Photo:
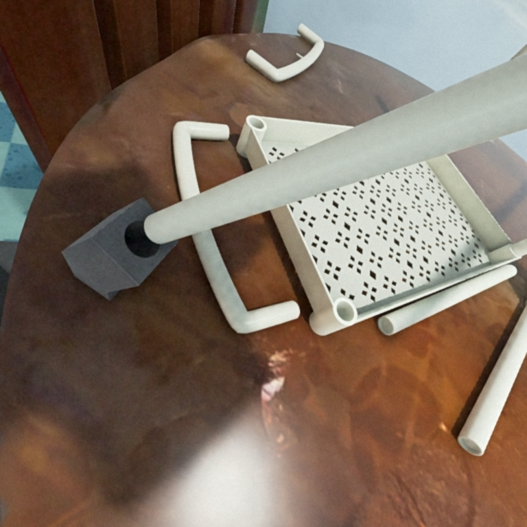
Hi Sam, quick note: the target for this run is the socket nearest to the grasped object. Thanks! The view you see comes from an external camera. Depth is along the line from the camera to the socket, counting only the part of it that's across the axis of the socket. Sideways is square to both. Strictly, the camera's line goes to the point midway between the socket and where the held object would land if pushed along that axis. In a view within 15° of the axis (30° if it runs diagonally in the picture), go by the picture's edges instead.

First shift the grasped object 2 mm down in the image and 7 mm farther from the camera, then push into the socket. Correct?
No. That move goes the wrong way. Move the grasped object 2 mm down in the image and 7 mm closer to the camera. Then guide it straight in.

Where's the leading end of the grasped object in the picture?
x=157, y=229

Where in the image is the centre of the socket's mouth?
x=143, y=239

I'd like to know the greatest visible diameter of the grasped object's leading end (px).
32 px

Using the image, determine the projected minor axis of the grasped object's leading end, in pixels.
25 px

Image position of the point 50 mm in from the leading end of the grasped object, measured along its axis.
x=231, y=201

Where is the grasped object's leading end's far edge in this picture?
x=169, y=224

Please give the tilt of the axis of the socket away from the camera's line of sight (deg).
34.1°

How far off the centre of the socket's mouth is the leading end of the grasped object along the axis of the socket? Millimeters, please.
5 mm

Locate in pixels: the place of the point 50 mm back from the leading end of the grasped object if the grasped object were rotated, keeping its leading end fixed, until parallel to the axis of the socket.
x=230, y=200

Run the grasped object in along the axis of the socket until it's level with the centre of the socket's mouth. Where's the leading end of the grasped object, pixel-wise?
x=151, y=231

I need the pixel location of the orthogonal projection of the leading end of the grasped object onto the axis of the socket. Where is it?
x=149, y=236
